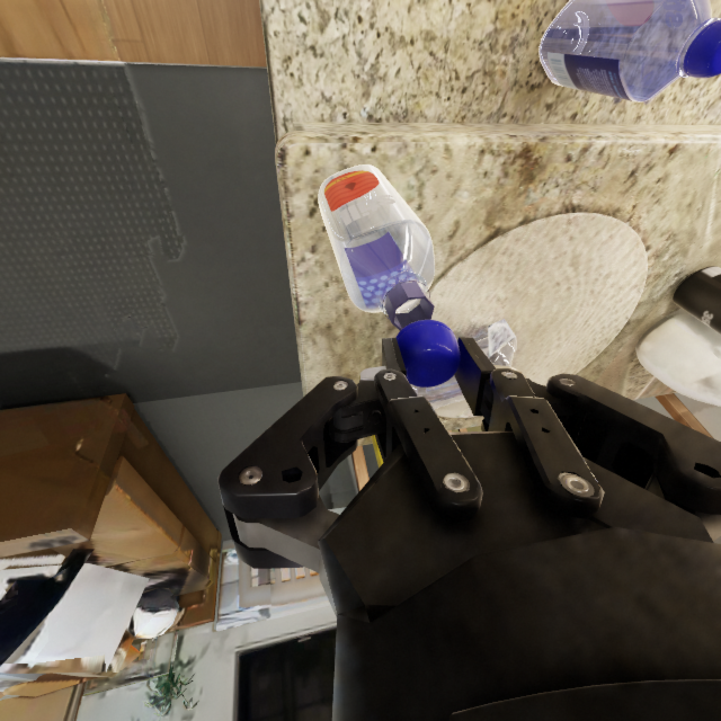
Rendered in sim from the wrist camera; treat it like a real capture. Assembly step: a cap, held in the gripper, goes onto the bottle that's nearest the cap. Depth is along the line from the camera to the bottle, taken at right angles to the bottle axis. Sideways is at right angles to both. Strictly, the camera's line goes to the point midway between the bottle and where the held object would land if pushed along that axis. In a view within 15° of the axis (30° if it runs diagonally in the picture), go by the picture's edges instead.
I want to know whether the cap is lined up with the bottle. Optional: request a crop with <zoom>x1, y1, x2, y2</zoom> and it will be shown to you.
<zoom>330, 230, 490, 390</zoom>
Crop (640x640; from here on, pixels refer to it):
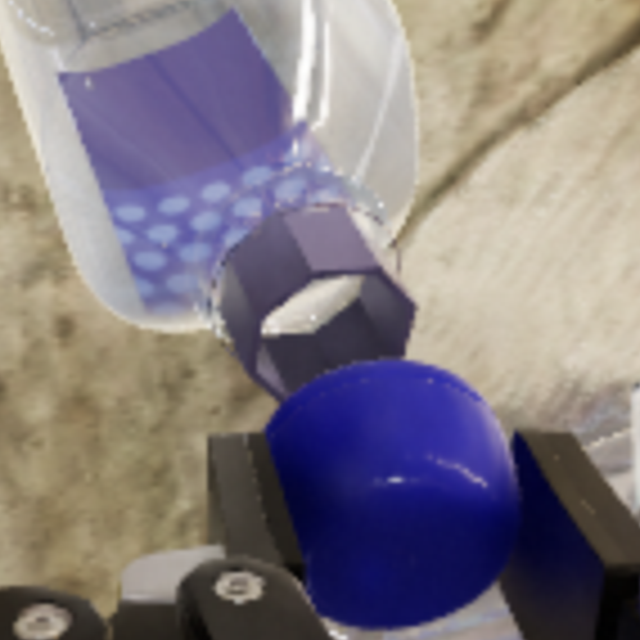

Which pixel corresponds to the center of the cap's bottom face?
x=373, y=448

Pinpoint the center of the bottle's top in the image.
x=331, y=340

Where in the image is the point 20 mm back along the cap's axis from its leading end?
x=398, y=560

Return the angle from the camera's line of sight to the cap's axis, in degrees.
43.1 deg

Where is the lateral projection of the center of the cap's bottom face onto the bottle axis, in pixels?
x=399, y=468

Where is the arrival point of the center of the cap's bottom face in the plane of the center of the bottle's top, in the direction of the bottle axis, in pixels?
x=307, y=320

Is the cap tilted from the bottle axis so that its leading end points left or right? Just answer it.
Right

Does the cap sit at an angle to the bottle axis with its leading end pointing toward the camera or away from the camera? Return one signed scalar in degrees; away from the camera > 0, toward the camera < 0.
+5.3

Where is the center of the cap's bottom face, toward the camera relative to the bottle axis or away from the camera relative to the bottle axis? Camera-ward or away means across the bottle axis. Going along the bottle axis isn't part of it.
Toward

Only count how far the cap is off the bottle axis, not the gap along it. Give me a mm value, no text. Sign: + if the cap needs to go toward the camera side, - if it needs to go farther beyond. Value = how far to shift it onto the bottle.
-6

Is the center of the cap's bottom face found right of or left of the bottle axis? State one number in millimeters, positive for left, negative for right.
+2
